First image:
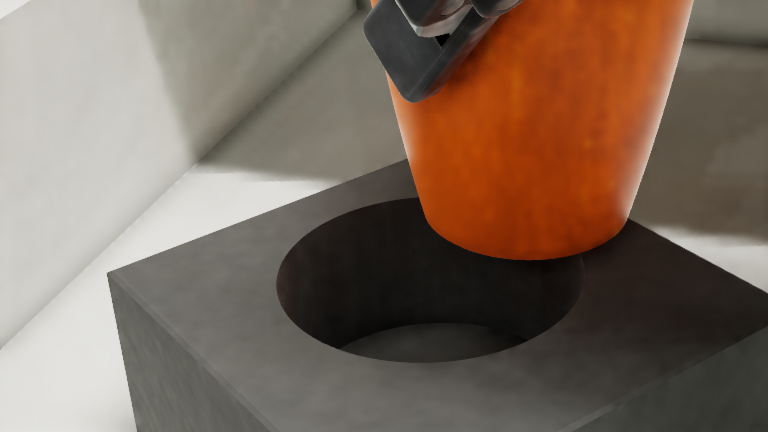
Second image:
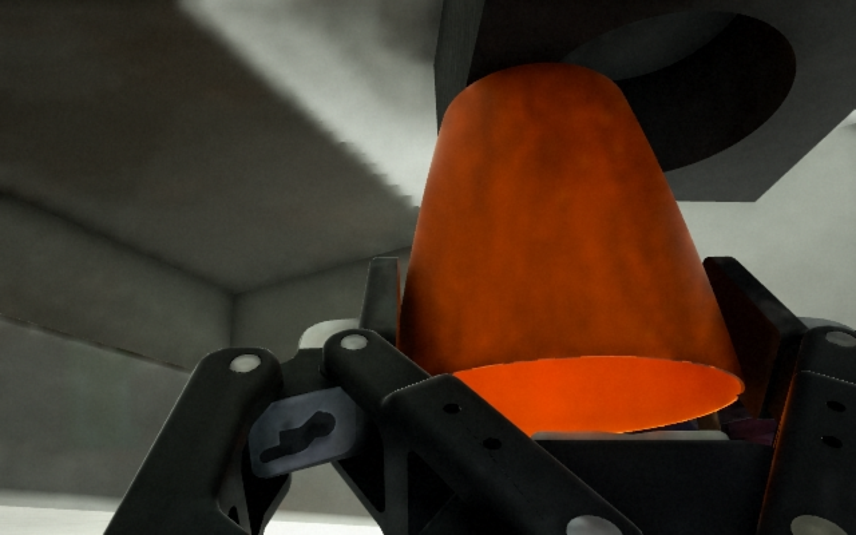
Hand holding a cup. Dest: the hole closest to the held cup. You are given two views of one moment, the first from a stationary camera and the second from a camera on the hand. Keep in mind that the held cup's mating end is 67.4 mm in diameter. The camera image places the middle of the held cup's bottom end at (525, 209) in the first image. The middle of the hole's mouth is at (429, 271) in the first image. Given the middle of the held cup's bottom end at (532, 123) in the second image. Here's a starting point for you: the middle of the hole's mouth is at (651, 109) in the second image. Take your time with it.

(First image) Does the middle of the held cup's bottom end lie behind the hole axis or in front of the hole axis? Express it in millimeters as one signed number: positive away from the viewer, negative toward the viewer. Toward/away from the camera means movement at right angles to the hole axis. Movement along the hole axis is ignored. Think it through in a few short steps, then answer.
The first image: leading end at (525, 209), hole at (429, 271)
The second image: leading end at (532, 123), hole at (651, 109)
Let g be the gap along the axis, d the offset away from the first image's camera, and s the offset to the right in the first image
s ≈ 23.5 mm
In the first image it looks 14.2 mm out along the axis: 0.85 g + 0.53 d - 0.02 s = 14.2
In the second image it looks -31.0 mm across the axis (right is positive): -0.92 d - 0.39 s = -31.0
Solving: g = 2.5 mm, d = 23.7 mm
Answer: +23.7

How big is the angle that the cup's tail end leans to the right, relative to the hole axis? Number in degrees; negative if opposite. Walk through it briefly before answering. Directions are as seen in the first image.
Leading end at (525, 209)
50 mm back along its center line: (529, 20)
If it were straight, that would be at (523, 21)
The difference has a component of 6.2 px to the right
At about 4.36 px/mm, that's 6.2 / 4.36 = 1.4 mm
Its tail end leans asin(1.4 / 50) = 2° that way, so its leading end points to the left
Answer: +2
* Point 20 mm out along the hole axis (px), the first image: (425, 197)
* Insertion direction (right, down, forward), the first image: [0.06, 0.87, 0.50]
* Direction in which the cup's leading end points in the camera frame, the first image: [0.03, 0.87, 0.49]
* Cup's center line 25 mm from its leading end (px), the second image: (540, 201)
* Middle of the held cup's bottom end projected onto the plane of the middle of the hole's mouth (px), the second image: (531, 115)
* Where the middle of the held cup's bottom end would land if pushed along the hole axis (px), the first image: (525, 218)
